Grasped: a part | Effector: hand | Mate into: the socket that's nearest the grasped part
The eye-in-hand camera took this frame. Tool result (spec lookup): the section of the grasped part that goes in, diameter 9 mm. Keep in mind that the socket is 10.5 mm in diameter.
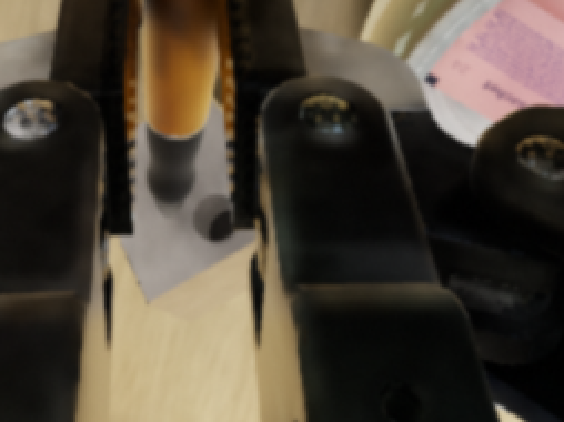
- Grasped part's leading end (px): (168, 213)
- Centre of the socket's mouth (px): (215, 217)
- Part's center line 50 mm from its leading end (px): (176, 116)
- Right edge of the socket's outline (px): (238, 216)
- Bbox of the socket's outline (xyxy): [192, 194, 238, 241]
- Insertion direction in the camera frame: [0.19, 0.41, 0.89]
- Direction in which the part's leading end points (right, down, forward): [-0.08, 0.54, 0.84]
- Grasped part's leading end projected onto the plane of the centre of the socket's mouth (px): (172, 216)
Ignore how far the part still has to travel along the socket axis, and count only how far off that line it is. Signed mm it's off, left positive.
9.9 mm
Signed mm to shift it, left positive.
-9.9 mm
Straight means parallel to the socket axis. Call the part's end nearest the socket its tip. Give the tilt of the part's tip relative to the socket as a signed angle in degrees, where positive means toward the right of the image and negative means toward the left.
-15.5°
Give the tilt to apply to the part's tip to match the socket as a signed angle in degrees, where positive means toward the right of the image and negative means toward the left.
+15.5°
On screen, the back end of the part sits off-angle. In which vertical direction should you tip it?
Down
